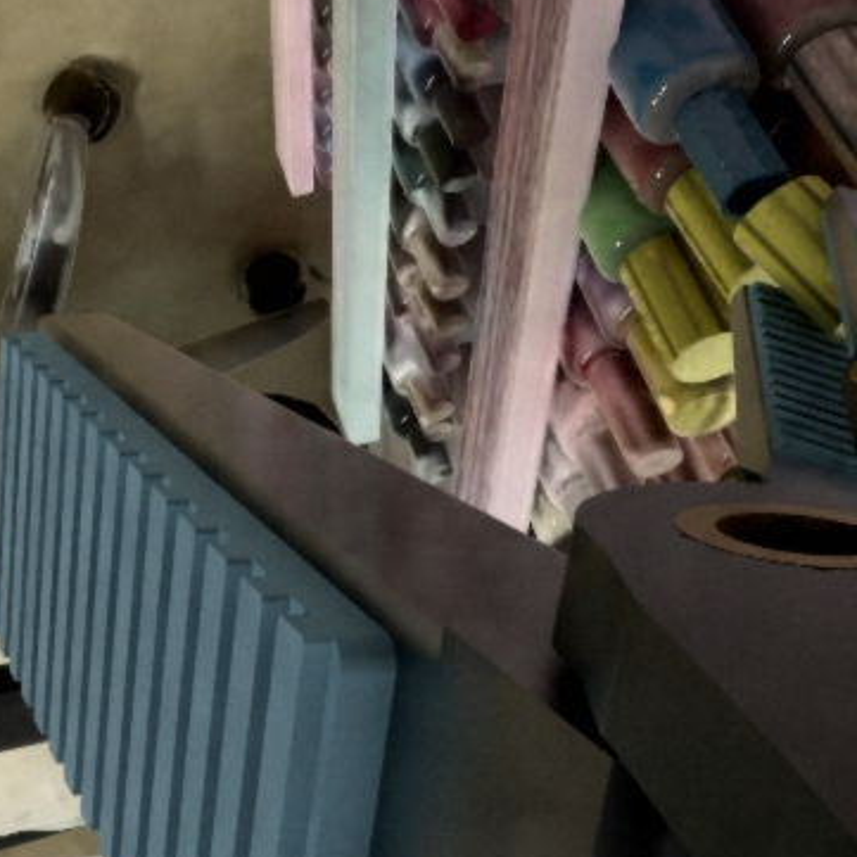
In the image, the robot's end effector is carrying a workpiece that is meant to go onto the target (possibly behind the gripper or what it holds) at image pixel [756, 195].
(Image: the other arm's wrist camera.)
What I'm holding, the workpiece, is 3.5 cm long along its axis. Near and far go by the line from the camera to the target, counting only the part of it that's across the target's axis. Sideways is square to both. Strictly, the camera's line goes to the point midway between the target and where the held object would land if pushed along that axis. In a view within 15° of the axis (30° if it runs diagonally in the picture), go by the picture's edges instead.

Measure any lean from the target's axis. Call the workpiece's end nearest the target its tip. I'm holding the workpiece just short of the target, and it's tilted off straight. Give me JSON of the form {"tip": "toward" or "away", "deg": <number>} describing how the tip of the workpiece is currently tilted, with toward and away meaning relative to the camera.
{"tip": "toward", "deg": 16}
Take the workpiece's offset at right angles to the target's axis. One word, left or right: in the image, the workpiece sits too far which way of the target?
right
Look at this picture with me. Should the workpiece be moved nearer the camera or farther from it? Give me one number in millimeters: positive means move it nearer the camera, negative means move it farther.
+2 mm
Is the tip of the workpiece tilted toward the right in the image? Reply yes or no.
no
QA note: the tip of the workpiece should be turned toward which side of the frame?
Right
